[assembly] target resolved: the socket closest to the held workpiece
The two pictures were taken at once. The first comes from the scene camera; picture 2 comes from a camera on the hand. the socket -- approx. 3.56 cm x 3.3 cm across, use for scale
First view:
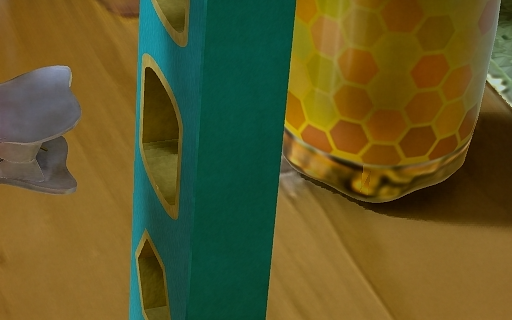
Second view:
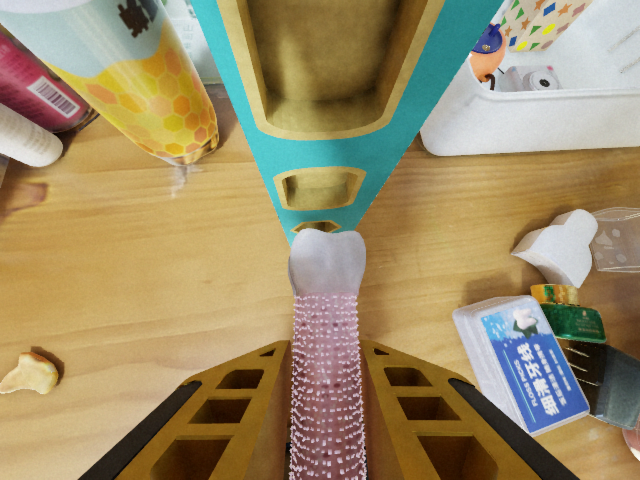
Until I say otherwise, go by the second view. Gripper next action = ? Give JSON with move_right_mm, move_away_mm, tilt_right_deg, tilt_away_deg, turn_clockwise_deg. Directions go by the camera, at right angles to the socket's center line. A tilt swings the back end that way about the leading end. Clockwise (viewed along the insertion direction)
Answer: {"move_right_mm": 0.2, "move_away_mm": 5.9, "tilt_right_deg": 5, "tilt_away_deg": 1, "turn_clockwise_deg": -8}
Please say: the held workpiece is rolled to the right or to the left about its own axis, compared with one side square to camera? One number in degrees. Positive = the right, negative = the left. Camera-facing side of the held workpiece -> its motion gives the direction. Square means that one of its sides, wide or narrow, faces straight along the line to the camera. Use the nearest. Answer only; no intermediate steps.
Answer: +12
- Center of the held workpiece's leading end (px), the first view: (74,128)
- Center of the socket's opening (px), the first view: (159,136)
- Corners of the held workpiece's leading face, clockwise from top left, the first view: (70,60), (84,113), (78,196), (65,143)
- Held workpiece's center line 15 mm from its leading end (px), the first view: (21,132)
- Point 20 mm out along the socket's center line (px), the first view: (92,145)
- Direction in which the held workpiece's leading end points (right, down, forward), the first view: [0.96, -0.08, 0.26]
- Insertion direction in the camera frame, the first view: [0.94, -0.14, 0.32]
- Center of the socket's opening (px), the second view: (319,192)
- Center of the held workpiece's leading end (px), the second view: (323,239)
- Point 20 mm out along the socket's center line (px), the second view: (322,232)
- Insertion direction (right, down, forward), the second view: [-0.09, -0.96, 0.25]
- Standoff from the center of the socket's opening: 25.2 mm
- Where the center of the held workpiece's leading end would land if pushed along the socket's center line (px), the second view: (318,186)
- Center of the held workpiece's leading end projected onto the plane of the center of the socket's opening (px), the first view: (159,117)
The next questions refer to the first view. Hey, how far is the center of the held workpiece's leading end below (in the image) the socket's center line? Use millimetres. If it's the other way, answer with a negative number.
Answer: -5.3
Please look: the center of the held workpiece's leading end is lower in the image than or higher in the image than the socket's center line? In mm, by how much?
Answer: Higher, 5.3 mm
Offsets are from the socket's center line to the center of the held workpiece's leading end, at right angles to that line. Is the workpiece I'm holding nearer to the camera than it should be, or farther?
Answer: It's nearer than it should be.
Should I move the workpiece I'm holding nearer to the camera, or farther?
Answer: I should move it farther.
